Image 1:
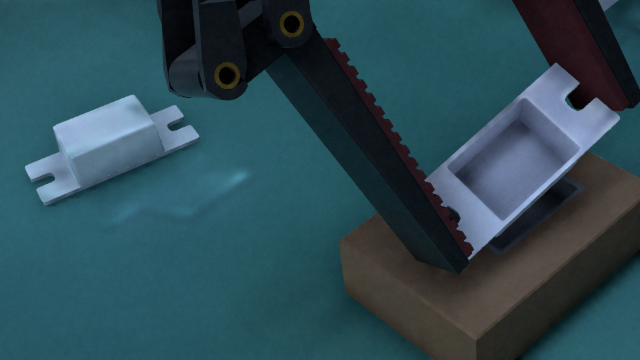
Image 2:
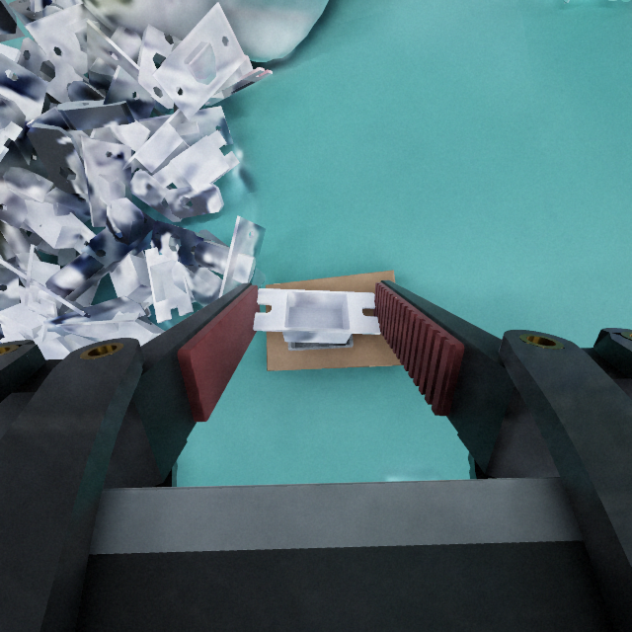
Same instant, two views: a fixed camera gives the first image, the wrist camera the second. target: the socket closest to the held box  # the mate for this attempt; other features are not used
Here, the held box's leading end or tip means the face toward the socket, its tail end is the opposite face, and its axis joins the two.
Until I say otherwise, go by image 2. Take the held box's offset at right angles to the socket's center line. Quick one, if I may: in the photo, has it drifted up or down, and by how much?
Down, 1 mm
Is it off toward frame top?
No
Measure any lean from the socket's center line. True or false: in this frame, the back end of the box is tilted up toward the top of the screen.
True
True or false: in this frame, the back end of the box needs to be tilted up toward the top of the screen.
False
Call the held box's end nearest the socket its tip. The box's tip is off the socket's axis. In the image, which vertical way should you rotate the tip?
Up
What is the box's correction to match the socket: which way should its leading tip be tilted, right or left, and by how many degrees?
Right, 14 degrees
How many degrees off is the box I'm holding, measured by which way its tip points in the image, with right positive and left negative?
-14°
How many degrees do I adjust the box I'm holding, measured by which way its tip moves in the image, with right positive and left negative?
14°
